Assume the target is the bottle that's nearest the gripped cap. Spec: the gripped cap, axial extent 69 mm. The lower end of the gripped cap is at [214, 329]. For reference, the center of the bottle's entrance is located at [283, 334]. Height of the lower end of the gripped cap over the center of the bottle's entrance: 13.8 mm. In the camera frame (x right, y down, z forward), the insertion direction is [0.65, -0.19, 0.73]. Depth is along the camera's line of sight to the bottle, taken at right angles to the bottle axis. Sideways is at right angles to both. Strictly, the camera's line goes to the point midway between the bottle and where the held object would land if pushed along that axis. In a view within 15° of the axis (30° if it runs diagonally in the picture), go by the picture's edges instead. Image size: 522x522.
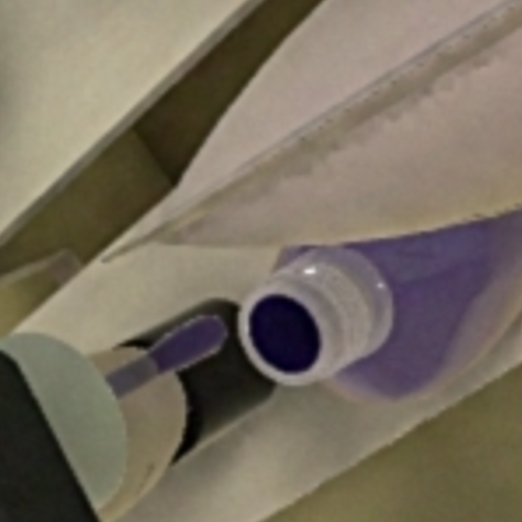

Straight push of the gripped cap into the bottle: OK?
No. Shift the gripped cap 4 mm down in the image and 3 mm farther from the camera. Then push it straight in.
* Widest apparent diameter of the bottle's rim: 83 px
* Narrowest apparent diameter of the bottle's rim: 66 px
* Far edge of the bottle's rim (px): [254, 350]
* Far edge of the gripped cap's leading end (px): [201, 336]
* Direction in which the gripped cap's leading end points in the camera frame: [0.65, -0.19, 0.73]
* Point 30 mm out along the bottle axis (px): [126, 427]
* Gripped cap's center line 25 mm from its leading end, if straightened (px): [67, 410]
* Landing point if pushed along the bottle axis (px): [281, 292]
